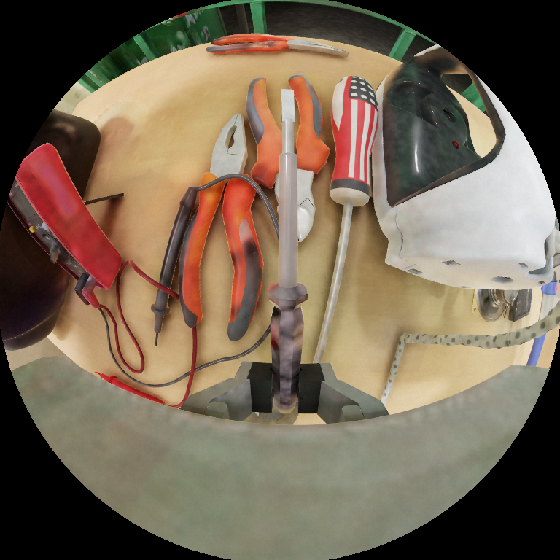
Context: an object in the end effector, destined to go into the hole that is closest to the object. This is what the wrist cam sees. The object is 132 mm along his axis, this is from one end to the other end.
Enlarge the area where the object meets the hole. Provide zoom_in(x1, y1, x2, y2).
zoom_in(240, 320, 350, 430)
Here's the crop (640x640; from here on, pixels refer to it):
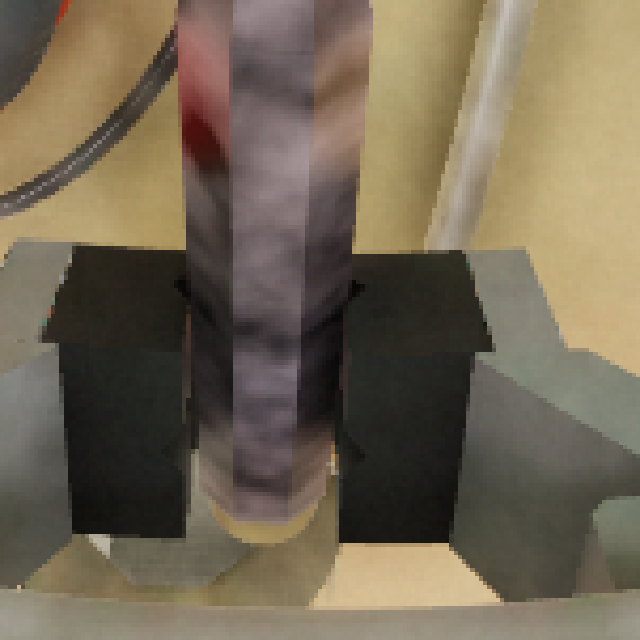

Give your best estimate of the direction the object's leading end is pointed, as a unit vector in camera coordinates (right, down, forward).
[0.01, 0.90, 0.43]

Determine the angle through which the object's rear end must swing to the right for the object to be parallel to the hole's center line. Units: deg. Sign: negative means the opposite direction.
-1

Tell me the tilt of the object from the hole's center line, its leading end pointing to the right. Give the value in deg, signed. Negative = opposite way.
-1

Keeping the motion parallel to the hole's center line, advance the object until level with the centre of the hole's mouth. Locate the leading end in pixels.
(263, 520)

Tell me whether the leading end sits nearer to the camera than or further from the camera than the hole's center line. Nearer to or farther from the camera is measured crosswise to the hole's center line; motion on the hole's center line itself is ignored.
Nearer

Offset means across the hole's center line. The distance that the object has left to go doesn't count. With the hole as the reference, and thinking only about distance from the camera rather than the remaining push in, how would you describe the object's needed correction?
Further from the camera

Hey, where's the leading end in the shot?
(263, 502)

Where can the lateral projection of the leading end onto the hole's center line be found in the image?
(171, 494)

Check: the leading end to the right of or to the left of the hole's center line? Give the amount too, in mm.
8.6 mm right

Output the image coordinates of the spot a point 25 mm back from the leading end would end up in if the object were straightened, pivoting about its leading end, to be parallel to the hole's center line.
(265, 375)

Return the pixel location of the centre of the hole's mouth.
(173, 513)

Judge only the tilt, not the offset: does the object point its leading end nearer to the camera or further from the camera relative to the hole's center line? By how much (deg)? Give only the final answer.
3 degrees nearer

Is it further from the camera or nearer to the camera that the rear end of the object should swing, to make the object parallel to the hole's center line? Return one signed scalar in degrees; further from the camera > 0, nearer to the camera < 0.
-3

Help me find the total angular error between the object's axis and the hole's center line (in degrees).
3
